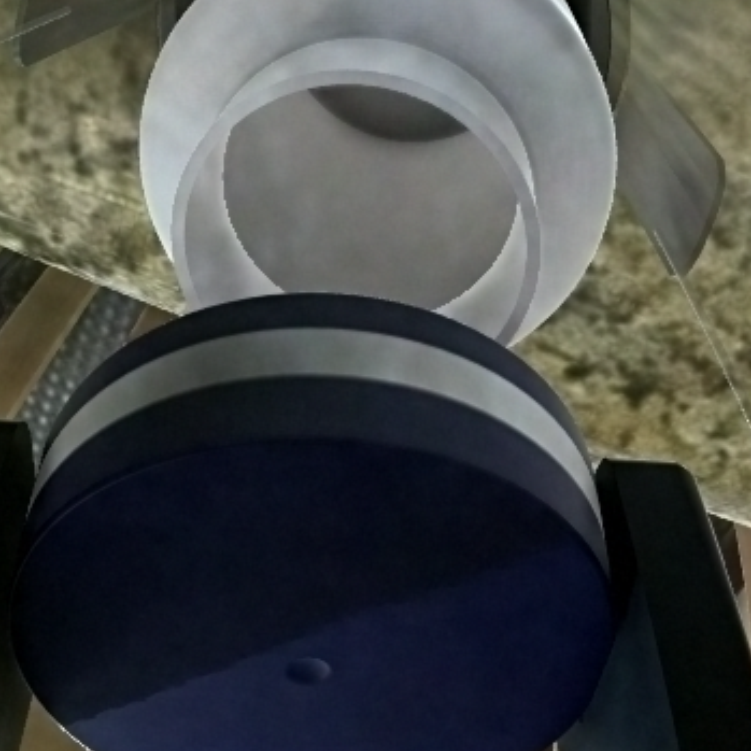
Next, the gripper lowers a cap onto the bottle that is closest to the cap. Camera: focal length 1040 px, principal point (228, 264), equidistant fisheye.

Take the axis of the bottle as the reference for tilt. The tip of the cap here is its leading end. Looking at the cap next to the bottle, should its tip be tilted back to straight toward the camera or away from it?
Its tip should be tilted back away from the camera.
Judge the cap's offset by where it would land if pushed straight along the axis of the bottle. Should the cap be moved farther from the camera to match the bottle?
No
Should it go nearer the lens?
Yes
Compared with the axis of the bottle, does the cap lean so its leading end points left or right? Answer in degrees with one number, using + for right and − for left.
-7.6
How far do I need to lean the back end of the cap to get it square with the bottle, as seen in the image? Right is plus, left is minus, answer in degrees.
-7.6°
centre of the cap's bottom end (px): (315, 525)
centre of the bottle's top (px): (352, 252)
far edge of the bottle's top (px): (317, 406)
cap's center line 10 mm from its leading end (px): (310, 631)
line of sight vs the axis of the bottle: 25.2°
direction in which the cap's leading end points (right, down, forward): [0.09, -0.50, 0.86]
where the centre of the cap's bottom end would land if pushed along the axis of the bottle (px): (349, 372)
